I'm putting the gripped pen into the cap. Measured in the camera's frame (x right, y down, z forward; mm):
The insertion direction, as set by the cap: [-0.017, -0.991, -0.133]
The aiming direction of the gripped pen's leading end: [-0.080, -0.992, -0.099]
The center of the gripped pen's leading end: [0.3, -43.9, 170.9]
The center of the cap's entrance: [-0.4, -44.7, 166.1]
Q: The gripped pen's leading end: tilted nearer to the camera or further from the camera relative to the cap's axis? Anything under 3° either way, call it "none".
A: none
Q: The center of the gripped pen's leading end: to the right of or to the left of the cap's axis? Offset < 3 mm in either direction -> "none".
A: none
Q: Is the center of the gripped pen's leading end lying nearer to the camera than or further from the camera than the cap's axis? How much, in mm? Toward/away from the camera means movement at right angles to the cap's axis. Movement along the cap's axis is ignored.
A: 4.6 mm further
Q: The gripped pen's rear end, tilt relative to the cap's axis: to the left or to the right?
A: Right
